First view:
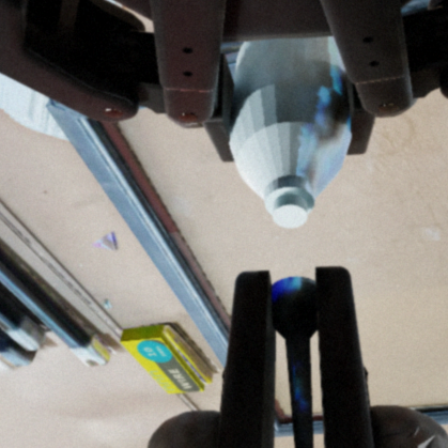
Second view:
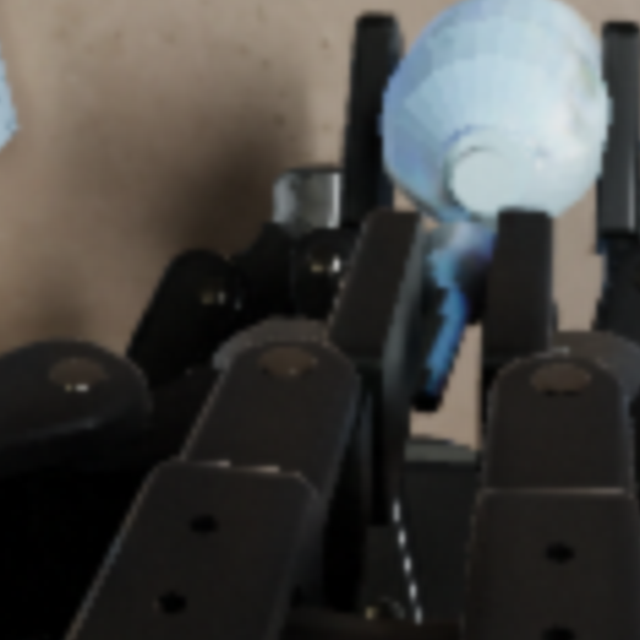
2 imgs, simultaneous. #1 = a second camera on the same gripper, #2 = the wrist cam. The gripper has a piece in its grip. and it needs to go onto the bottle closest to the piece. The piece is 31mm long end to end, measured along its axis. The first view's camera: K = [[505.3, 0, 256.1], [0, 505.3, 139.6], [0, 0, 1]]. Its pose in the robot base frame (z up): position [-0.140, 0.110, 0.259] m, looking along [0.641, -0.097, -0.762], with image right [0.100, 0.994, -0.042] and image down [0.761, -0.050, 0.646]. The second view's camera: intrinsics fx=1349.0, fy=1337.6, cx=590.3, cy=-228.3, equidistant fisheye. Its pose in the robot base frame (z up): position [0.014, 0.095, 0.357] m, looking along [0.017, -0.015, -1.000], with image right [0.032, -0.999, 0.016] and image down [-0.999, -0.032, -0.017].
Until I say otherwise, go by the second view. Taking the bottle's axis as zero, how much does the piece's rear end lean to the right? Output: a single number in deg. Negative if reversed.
-1
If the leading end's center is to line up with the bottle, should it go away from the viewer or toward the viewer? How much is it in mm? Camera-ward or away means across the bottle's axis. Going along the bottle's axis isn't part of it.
3.9 mm toward
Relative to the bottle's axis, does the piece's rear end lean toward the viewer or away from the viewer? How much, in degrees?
7 deg away
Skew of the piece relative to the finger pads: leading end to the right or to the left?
Right
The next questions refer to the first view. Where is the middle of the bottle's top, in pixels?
(290, 216)
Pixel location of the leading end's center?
(295, 297)
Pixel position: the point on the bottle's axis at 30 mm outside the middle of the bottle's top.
(291, 325)
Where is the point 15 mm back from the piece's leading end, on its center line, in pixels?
(299, 362)
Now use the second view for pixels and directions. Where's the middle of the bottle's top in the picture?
(483, 181)
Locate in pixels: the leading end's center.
(461, 268)
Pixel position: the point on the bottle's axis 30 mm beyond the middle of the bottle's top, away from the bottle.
(467, 251)
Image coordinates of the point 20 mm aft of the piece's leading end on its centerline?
(438, 345)
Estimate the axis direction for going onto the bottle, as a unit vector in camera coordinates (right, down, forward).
[-0.02, 0.02, 1.00]
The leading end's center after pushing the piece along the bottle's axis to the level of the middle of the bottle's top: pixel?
(475, 206)
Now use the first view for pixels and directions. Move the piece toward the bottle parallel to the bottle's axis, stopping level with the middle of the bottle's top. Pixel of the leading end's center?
(293, 206)
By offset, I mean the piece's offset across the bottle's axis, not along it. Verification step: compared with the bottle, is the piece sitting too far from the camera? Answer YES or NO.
NO
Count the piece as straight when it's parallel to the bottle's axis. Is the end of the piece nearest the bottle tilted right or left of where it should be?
left
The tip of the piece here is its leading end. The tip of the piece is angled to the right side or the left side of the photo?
It is angled to the left side.
